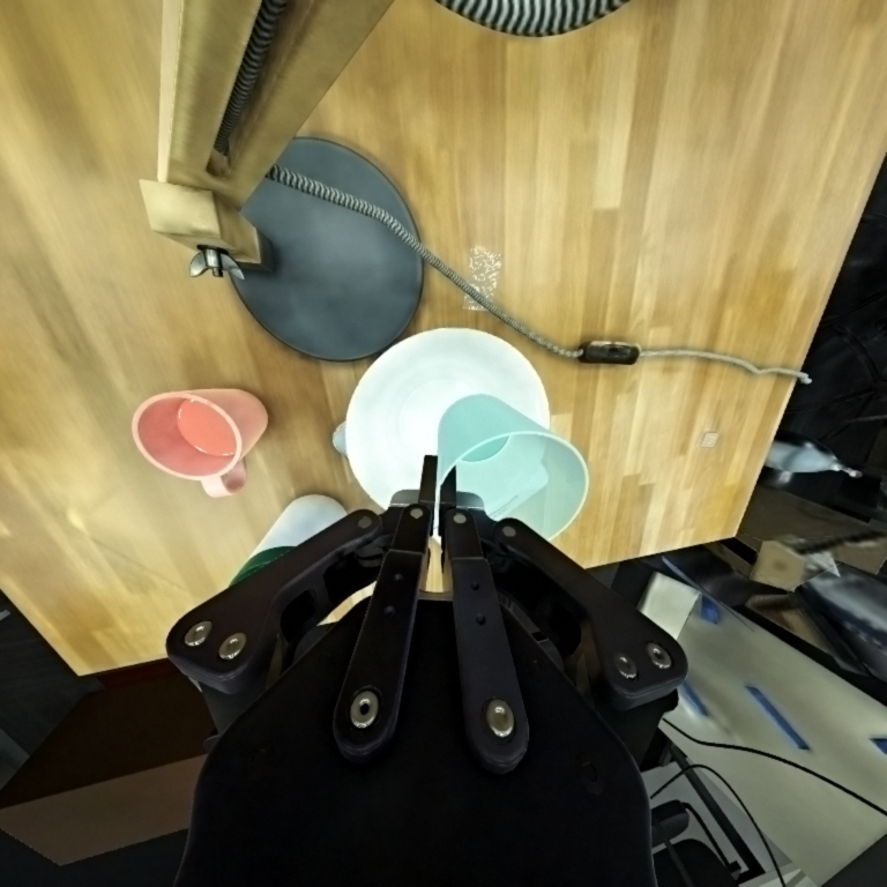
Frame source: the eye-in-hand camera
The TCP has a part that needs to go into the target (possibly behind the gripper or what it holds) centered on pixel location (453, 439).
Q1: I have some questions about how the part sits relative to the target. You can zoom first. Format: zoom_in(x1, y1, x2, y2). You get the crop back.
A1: zoom_in(210, 160, 680, 630)
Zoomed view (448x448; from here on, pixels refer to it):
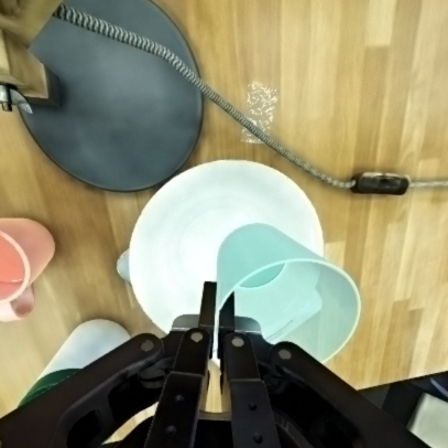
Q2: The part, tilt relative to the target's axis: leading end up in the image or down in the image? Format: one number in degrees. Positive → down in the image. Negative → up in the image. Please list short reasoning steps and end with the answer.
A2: Leading end at x=252, y=257
50 mm back along its center line: x=270, y=291
If it were straight, that would be at x=276, y=281
The difference has a component of 10.0 px down in the image
At about 1.49 px/mm, that's 10.0 / 1.49 = 6.7 mm
Its tail end leans asin(6.7 / 50) = 8° that way, so its leading end points up in the image
=> -8
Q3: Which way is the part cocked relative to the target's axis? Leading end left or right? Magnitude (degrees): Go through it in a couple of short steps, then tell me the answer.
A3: Leading end at x=252, y=257
50 mm back along its center line: x=270, y=291
If it were straight, that would be at x=276, y=281
The difference has a component of 4.5 px left
At about 1.55 px/mm, that's 4.5 / 1.55 = 2.9 mm
Its tail end leans asin(2.9 / 50) = 3° that way, so its leading end points right
=> 3° right
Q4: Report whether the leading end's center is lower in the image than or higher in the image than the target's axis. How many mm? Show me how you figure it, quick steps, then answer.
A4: Leading end at x=252, y=257, target at x=232, y=266
Gap along the axis ≈ 4.5 mm
Pushed straight in, it lands at x=251, y=255
Its miss has a component of 9.9 px up in the image
Scale that way ≈ 1.18 px/mm
Offset = 9.9 / 1.18 = 8.4 mm
=> 8.4 mm higher
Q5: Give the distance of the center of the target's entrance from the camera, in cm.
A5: 20.9 cm
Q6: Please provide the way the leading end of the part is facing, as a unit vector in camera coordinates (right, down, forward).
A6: [-0.12, -0.47, 0.88]
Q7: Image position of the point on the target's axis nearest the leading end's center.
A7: x=233, y=268
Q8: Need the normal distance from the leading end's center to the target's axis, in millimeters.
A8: 17.9
